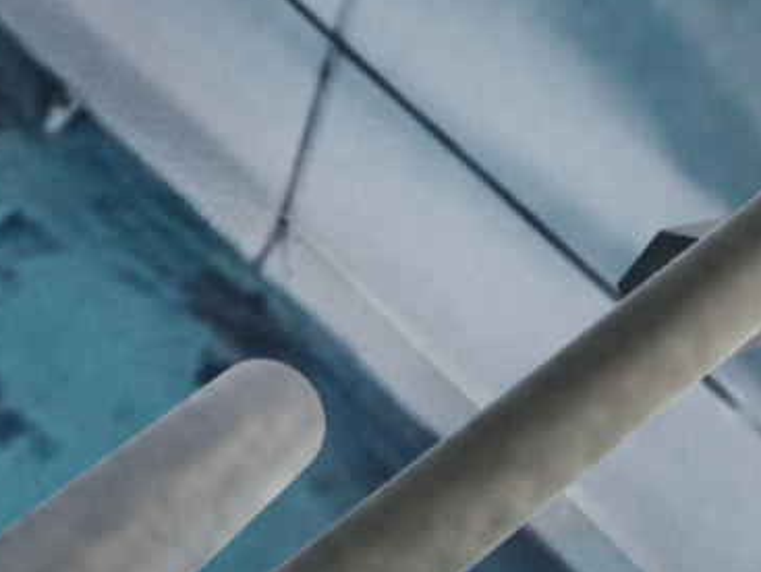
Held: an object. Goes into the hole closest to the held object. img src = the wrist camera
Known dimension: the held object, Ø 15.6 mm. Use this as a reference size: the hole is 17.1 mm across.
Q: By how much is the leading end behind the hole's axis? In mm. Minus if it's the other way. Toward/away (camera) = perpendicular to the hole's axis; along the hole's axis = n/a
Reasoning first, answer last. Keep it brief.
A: Leading end at x=265, y=419, hole at x=683, y=298
Gap along the axis ≈ 168.5 mm
Pushed straight in, it lands at x=682, y=297
Its miss has a component of 0.8 px away from the viewer
Scale that way ≈ 4.98 px/mm
Offset = 0.8 / 4.98 = 0.2 mm
So: 0.2

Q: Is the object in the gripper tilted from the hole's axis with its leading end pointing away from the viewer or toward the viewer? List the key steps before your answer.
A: Leading end at x=265, y=419
50 mm back along its center line: x=130, y=531
If it were straight, that would be at x=40, y=485
The difference has a component of 68.0 px toward the viewer
At about 8.03 px/mm, that's 68.0 / 8.03 = 8.5 mm
Its rear end leans asin(8.5 / 50) = 10° that way, so its leading end points away from the viewer
So: Away

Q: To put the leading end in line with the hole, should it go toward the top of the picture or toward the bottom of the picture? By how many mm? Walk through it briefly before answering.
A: Leading end at x=265, y=419, hole at x=683, y=298
Gap along the axis ≈ 168.5 mm
Pushed straight in, it lands at x=682, y=297
Its miss has a component of 1.3 px toward the top of the picture
Scale that way ≈ 5.25 px/mm
Offset = 1.3 / 5.25 = 0.2 mm
So: Down, 0.2 mm

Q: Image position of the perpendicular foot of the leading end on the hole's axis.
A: x=267, y=421
